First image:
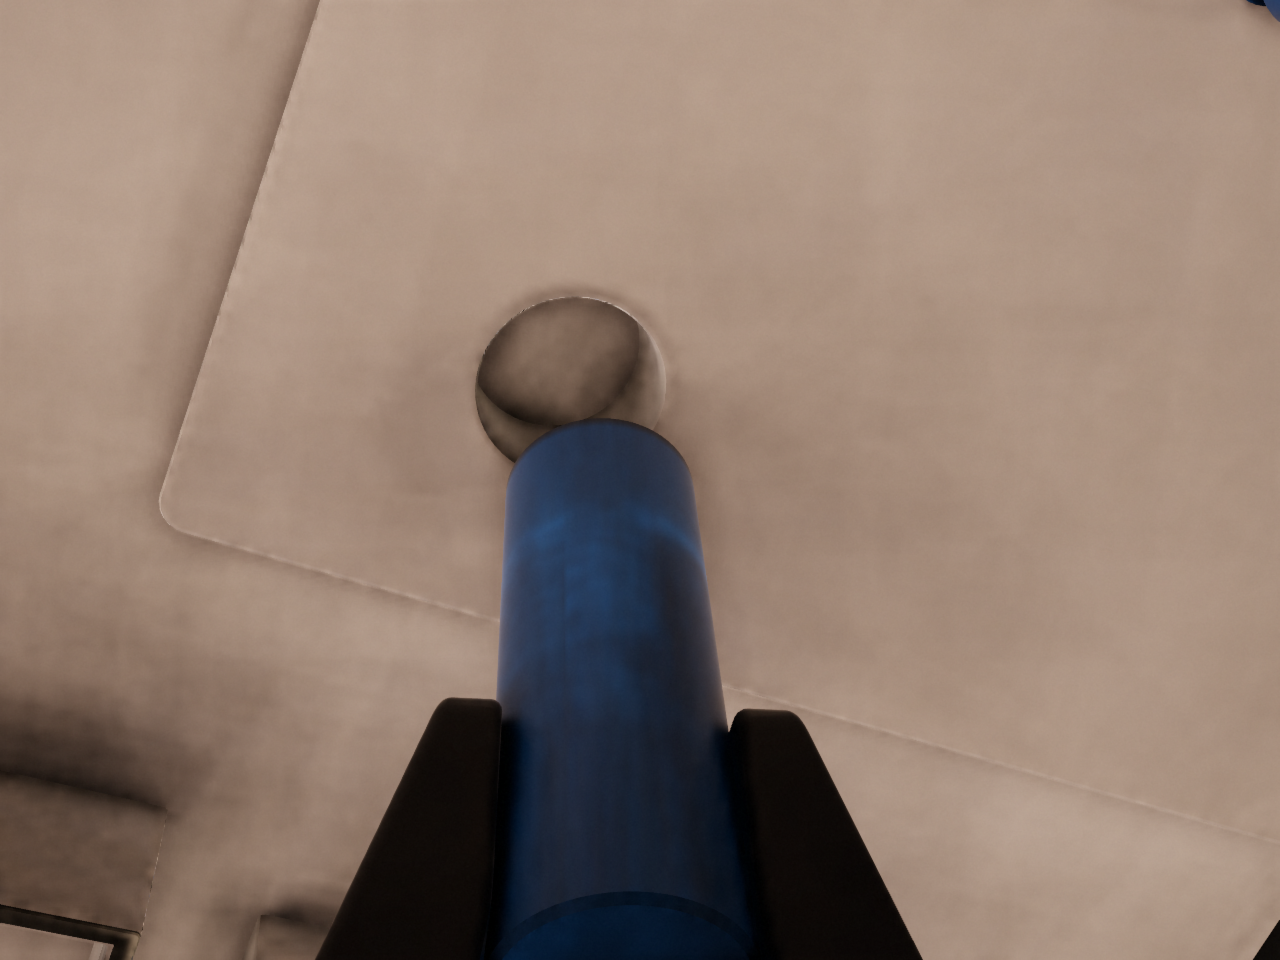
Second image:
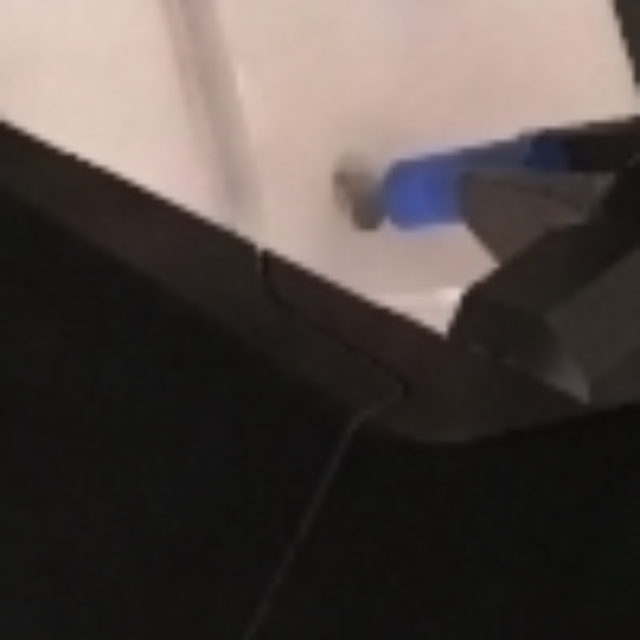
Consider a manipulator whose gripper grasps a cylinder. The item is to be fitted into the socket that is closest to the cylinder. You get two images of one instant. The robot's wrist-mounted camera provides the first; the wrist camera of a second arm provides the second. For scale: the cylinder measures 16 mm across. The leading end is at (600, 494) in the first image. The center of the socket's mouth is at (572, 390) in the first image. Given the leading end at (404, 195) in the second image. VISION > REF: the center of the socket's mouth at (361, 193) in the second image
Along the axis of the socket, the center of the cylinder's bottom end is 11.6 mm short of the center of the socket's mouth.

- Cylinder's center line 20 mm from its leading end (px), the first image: (607, 651)
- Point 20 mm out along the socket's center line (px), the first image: (604, 476)
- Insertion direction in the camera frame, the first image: [-0.17, -0.39, 0.90]
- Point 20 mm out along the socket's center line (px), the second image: (414, 163)
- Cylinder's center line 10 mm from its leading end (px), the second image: (432, 191)
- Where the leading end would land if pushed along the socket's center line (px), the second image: (374, 212)
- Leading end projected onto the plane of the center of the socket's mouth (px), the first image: (581, 444)
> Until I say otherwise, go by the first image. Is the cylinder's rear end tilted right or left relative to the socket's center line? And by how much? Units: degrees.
10° left
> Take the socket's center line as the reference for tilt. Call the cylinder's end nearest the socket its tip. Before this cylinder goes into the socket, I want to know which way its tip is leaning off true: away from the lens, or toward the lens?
Toward the lens
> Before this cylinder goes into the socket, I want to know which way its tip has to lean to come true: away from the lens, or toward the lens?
Away from the lens
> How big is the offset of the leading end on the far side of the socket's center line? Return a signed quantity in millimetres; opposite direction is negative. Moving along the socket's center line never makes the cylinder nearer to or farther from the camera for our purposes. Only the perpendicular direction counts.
5.3
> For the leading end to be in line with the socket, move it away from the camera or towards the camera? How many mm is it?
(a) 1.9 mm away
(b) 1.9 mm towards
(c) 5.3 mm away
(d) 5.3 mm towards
d
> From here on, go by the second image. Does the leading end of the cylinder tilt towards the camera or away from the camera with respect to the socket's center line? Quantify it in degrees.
5° away
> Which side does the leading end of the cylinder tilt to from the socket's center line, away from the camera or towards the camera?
Away
